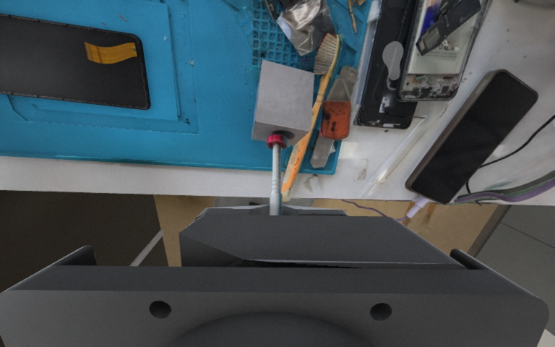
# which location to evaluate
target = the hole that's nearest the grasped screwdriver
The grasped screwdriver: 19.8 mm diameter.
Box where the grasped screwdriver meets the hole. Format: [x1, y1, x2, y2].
[210, 130, 320, 240]
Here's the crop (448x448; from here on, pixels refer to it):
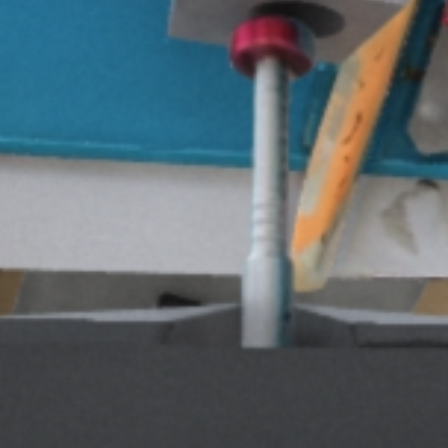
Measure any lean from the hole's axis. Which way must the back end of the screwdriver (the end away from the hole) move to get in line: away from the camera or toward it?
Away from the camera
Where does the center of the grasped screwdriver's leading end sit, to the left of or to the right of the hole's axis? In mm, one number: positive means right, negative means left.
-5
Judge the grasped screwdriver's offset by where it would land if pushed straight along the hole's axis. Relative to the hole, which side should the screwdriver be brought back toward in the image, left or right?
Right
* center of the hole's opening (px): (296, 20)
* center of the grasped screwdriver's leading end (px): (273, 37)
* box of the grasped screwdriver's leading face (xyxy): [229, 12, 316, 59]
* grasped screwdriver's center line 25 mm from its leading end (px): (271, 136)
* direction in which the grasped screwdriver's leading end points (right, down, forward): [0.02, -0.94, 0.35]
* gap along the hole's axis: 4 mm
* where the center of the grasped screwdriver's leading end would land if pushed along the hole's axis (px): (274, 21)
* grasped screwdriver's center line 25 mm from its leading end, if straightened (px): (263, 142)
